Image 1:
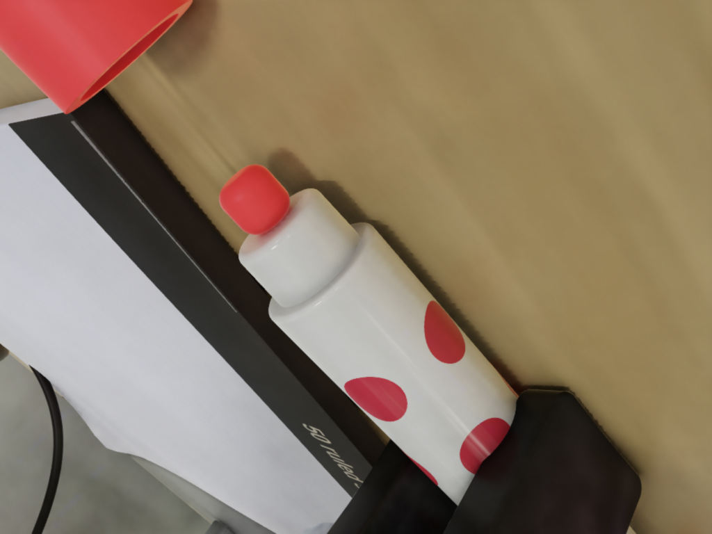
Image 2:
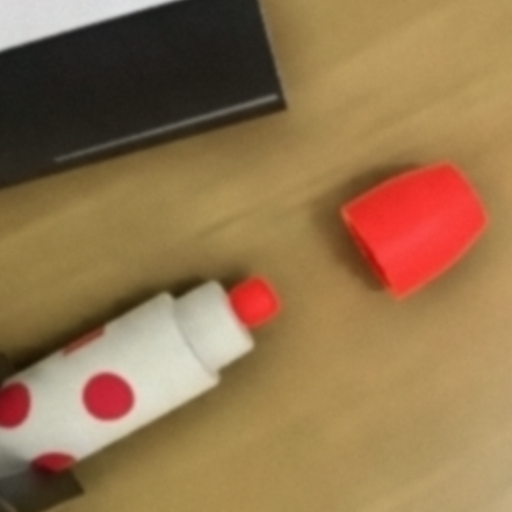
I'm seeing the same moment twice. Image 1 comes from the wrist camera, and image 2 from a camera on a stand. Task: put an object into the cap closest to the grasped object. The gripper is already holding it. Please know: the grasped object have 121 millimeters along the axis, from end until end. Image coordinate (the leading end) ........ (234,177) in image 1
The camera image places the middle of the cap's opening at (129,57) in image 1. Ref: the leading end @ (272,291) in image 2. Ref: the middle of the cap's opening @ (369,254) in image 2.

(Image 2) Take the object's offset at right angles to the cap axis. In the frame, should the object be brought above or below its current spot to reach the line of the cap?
Below
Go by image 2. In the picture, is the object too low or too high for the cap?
It's too high in the picture.
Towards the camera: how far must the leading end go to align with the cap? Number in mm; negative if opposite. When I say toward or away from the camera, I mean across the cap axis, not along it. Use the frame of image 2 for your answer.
1
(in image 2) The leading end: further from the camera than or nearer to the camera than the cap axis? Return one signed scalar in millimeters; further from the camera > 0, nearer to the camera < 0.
1
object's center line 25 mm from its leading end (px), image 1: (368,322)
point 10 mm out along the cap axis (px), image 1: (199,132)
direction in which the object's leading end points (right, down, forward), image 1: [-0.62, -0.70, -0.35]
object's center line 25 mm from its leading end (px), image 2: (140,366)
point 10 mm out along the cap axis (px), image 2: (316,286)
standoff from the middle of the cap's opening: 16 mm
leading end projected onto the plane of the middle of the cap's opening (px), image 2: (359,239)
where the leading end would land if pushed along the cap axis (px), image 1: (127,62)
